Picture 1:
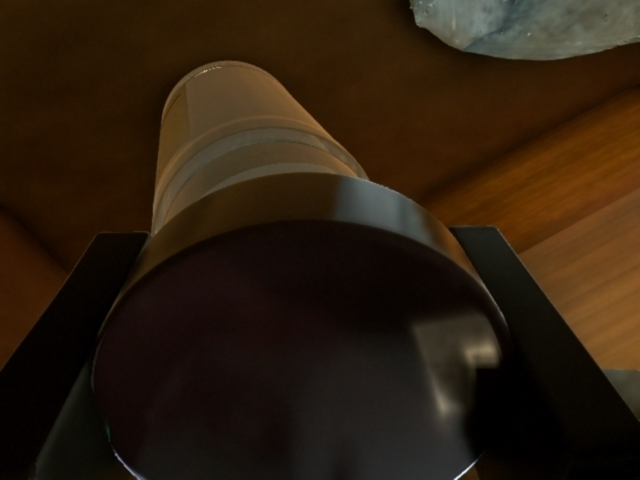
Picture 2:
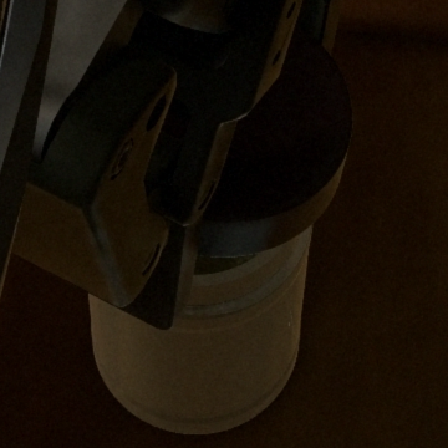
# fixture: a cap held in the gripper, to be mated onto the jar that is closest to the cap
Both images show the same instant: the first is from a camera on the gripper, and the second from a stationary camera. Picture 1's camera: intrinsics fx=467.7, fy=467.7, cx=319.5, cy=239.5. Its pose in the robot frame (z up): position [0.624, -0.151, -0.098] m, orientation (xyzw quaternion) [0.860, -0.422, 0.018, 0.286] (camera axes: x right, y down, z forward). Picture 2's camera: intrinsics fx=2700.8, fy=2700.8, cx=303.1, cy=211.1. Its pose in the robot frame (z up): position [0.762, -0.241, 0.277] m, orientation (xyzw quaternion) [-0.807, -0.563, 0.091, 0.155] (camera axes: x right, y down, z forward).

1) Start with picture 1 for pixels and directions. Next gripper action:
Swing the cap's rear end 12 deg to the right and 4 deg further from the camera, pivoting on its leading end. Move the cap 2.9 mm further from the camera. Then push it straight on.
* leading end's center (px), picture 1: (304, 335)
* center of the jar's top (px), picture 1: (286, 277)
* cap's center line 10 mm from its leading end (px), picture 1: (306, 397)
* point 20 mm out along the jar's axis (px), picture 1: (319, 364)
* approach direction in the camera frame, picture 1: [-0.27, -0.48, 0.84]
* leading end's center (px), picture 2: (212, 144)
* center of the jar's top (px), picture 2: (196, 181)
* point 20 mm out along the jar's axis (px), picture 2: (195, 138)
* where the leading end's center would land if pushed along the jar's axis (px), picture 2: (213, 182)
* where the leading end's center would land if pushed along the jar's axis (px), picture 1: (277, 264)
